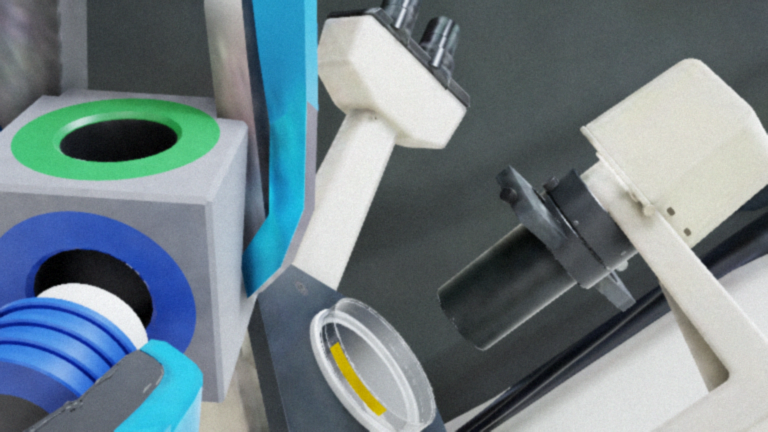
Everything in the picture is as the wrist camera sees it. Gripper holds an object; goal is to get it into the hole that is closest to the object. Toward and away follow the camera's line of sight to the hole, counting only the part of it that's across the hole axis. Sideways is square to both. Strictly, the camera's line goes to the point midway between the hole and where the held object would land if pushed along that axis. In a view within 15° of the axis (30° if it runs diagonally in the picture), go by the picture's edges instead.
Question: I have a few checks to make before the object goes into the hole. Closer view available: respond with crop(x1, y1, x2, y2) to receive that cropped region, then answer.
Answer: crop(0, 112, 320, 432)
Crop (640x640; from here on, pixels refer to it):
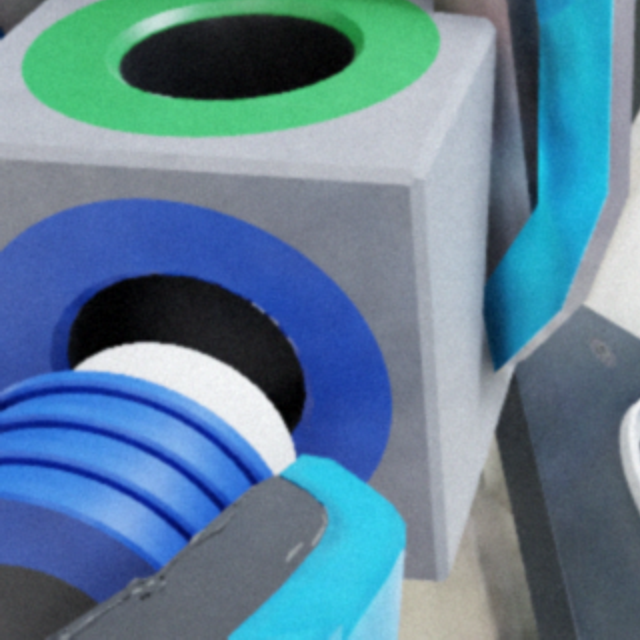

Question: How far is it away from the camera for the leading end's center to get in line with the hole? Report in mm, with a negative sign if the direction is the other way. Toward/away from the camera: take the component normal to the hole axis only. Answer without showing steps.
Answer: 3.7

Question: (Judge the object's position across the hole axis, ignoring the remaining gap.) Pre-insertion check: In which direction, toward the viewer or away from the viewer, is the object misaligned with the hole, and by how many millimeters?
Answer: Toward the viewer, 3.7 mm

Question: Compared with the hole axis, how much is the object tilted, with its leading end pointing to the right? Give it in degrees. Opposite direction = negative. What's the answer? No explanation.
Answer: 4

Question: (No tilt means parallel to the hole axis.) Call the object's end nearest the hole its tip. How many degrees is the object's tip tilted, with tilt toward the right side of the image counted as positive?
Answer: 4°

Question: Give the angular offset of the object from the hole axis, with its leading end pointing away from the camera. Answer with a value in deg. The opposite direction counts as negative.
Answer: 2

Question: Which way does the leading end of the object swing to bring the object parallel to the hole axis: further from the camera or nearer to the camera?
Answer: Nearer

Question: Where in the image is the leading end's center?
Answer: (177, 446)

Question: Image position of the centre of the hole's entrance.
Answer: (182, 381)

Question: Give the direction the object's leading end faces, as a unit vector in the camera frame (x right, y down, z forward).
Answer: [0.08, -0.44, 0.90]

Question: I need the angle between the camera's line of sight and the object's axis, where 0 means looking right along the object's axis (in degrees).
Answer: 42 degrees

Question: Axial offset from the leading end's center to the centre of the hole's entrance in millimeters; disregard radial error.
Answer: 15.3 mm

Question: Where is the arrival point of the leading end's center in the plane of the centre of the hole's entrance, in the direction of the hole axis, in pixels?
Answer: (217, 376)
